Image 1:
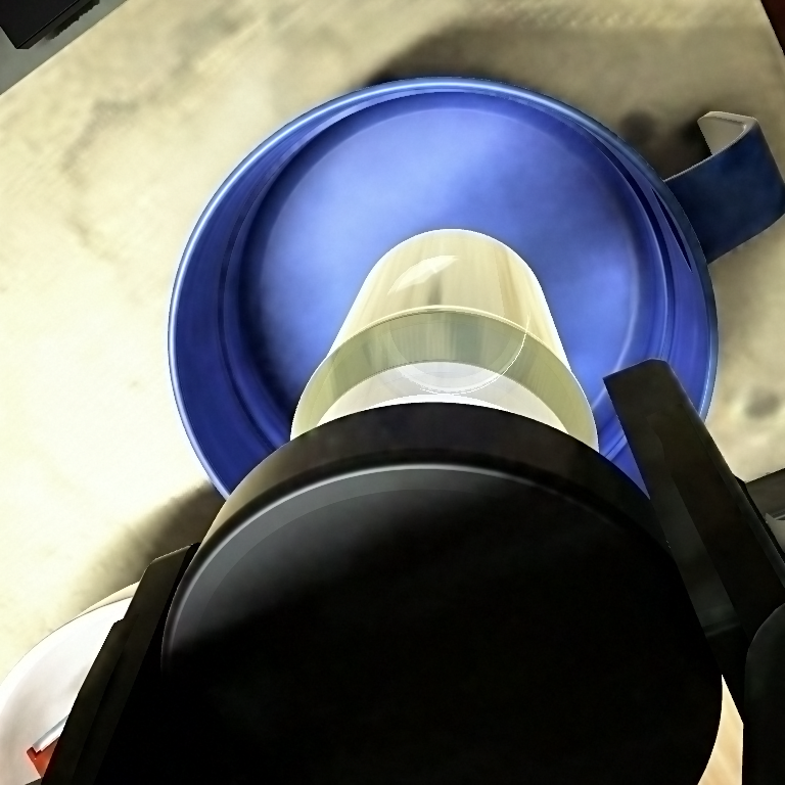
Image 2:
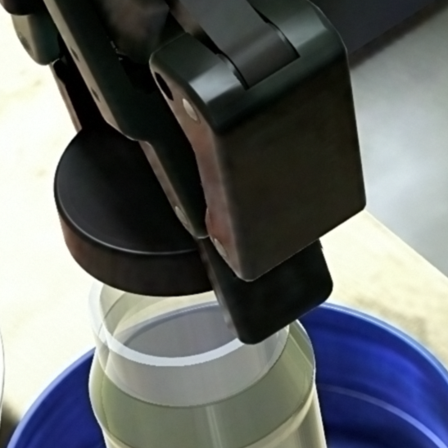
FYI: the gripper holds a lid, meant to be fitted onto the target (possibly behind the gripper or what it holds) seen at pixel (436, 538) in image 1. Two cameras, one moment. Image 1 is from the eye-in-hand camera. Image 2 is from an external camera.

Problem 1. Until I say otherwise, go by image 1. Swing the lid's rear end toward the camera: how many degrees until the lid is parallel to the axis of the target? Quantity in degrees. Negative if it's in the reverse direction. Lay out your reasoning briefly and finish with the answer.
Leading end at (438, 630)
10 mm back along its center line: (433, 699)
If it were straight, that would be at (434, 699)
The difference has a component of 0.3 px away from the camera
At about 8.97 px/mm, that's 0.3 / 8.97 = 0.0 mm
Its rear end leans asin(0.0 / 10) = 0° that way
Final answer: 0

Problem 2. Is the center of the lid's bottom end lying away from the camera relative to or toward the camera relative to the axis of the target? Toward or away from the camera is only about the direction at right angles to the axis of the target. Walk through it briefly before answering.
Image 1: leading end at (438, 630), target at (436, 538)
Image 2: leading end at (185, 208), target at (184, 293)
Let g be the gap along the axis, d the offset away from image 1's camera, and s the offset to the right in image 1
s ≈ 0.7 mm
In image 1 it looks 9.1 mm out along the axis: 0.51 g + 0.86 d - 0.01 s = 9.1
In image 2 it looks 16.6 mm out along the axis: 0.71 g + 0.08 d - 0.7 s = 16.6
Solving: g = 24.5 mm, d = -3.9 mm
Final answer: toward

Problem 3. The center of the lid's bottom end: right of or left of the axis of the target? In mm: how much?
right, 0.7 mm
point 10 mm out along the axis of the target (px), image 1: (434, 581)
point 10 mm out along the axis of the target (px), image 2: (176, 260)
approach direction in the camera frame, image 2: [0.12, 0.72, 0.68]
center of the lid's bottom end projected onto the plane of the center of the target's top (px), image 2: (203, 293)
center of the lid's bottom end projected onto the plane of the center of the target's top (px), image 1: (444, 511)
